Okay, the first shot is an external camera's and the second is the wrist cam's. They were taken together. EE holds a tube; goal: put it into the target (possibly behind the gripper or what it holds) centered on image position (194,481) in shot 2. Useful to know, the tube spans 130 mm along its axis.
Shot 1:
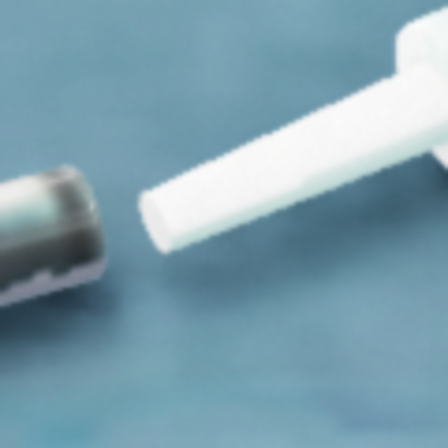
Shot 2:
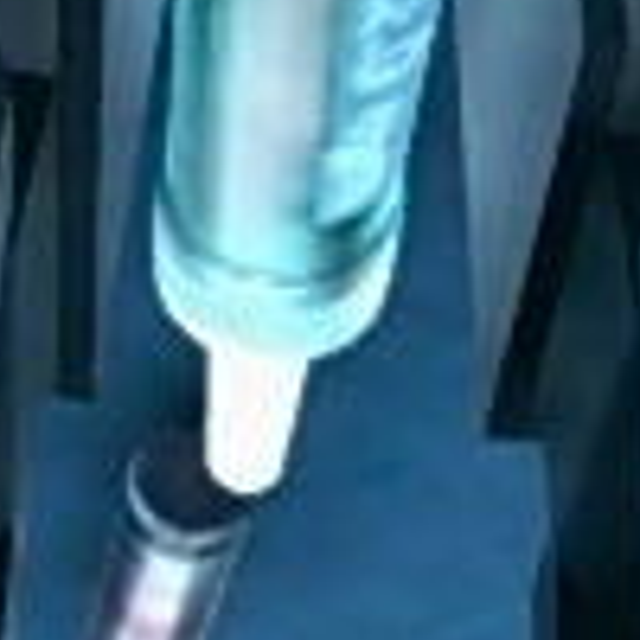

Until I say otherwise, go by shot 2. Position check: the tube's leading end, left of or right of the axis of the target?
Right

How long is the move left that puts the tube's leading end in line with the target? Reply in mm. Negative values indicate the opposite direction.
3

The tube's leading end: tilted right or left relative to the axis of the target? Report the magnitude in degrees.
5° right

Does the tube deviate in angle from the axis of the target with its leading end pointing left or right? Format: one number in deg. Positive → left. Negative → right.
-5

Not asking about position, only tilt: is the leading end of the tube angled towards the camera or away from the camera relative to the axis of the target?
Away

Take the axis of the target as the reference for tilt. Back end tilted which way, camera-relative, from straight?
Toward the camera.

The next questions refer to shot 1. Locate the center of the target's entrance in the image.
[87, 221]

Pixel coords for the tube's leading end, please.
[155, 223]

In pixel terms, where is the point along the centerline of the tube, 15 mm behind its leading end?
[293, 163]

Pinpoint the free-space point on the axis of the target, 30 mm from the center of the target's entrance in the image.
[379, 140]

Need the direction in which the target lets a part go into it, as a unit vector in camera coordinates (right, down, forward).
[-0.92, 0.24, -0.32]

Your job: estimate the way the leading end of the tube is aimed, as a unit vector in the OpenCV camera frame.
[-0.86, 0.36, -0.36]

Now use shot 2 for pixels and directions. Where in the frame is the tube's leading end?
[244, 459]

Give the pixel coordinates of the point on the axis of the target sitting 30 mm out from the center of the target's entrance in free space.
[257, 282]

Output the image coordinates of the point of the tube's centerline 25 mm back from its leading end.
[264, 307]

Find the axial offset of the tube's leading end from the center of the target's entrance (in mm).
5

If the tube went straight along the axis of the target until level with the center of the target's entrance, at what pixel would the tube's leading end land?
[233, 490]

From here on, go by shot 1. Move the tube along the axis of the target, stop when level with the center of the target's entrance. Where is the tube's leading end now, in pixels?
[100, 238]

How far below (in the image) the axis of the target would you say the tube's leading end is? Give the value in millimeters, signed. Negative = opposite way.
2

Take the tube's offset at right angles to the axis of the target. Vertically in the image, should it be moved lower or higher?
Higher
